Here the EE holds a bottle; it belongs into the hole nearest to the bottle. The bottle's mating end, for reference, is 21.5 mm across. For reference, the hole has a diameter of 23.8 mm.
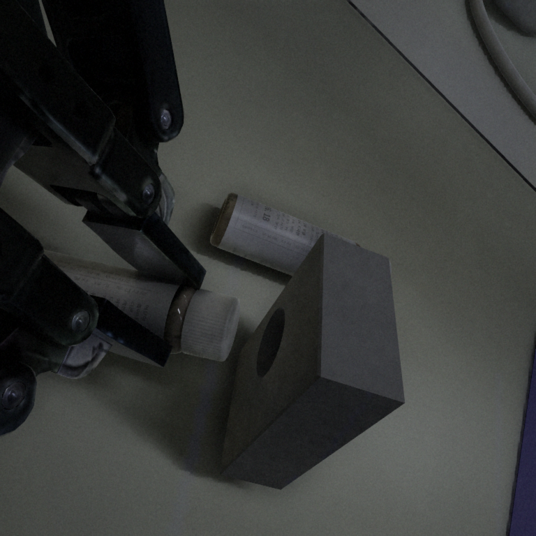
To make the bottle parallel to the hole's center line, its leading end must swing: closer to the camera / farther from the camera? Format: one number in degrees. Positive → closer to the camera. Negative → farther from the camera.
-19

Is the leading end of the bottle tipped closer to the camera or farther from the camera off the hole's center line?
closer

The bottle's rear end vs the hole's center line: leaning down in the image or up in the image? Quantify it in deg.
5° down

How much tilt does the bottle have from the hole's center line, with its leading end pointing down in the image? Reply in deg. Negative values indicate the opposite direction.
-5
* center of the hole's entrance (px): [270, 341]
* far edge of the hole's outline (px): [261, 339]
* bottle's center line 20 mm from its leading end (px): [173, 316]
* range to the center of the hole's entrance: 15.5 cm
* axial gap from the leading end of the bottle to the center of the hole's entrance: 13.3 mm
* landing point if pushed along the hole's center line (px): [270, 342]
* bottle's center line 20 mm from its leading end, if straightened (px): [172, 310]
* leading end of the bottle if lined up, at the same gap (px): [232, 329]
